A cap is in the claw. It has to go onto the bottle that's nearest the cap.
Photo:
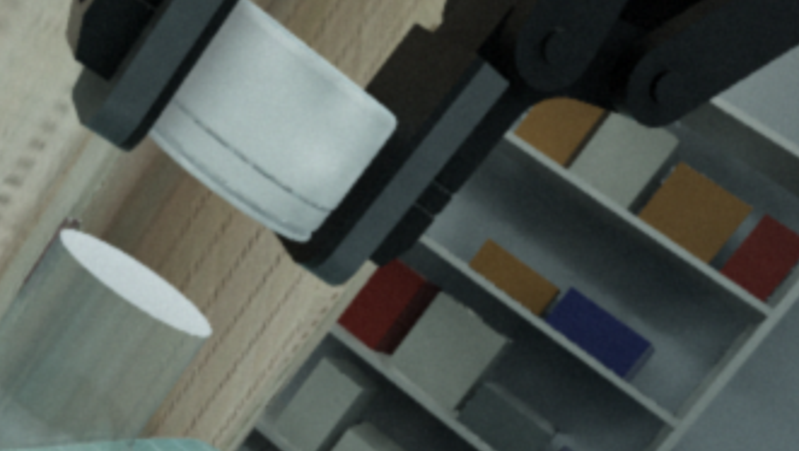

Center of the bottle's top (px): (137, 282)
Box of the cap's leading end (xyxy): [130, 106, 307, 242]
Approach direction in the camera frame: [-0.58, 0.80, 0.17]
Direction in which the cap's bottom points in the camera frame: [-0.60, 0.76, 0.24]
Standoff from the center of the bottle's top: 19.9 mm
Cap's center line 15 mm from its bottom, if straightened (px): (282, 84)
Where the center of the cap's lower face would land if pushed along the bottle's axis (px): (141, 287)
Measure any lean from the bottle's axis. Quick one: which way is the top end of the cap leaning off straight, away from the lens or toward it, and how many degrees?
Toward the lens, 4°
